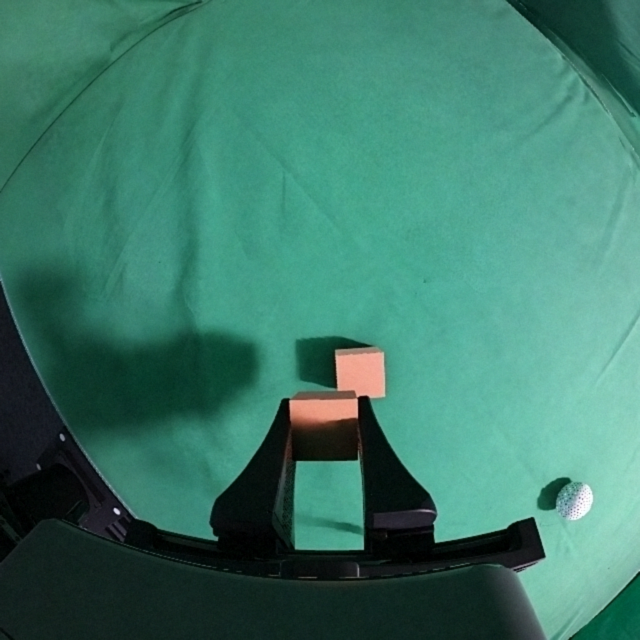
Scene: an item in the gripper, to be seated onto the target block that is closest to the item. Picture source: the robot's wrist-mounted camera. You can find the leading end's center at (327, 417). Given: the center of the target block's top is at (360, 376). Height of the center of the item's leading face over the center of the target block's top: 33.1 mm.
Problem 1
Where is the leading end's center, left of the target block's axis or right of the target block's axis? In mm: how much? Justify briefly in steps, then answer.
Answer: Leading end at (327, 417), target block at (360, 376)
Gap along the axis ≈ 33.1 mm
Pushed straight on, it lands at (328, 400)
Its miss has a component of 32.4 px left
Scale that way ≈ 1.56 px/mm
Offset = 32.4 / 1.56 = 20.8 mm
Final answer: 20.8 mm left

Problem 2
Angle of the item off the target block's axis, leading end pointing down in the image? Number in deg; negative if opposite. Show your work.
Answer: Leading end at (327, 417)
20 mm back along its center line: (325, 426)
If it were straight, that would be at (326, 431)
The difference has a component of 4.9 px up in the image
At about 1.89 px/mm, that's 4.9 / 1.89 = 2.6 mm
Its tail end leans asin(2.6 / 20) = 7° that way, so its leading end points down in the image
Final answer: 7

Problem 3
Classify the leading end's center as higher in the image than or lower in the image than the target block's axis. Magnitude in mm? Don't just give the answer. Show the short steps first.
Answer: Leading end at (327, 417), target block at (360, 376)
Gap along the axis ≈ 33.1 mm
Pushed straight on, it lands at (328, 400)
Its miss has a component of 23.5 px down in the image
Scale that way ≈ 1.5 px/mm
Offset = 23.5 / 1.5 = 15.7 mm
Final answer: 15.7 mm lower

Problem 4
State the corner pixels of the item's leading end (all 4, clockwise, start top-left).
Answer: (298, 391), (355, 390), (355, 442), (300, 443)

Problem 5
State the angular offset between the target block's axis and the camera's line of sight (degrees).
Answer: 13
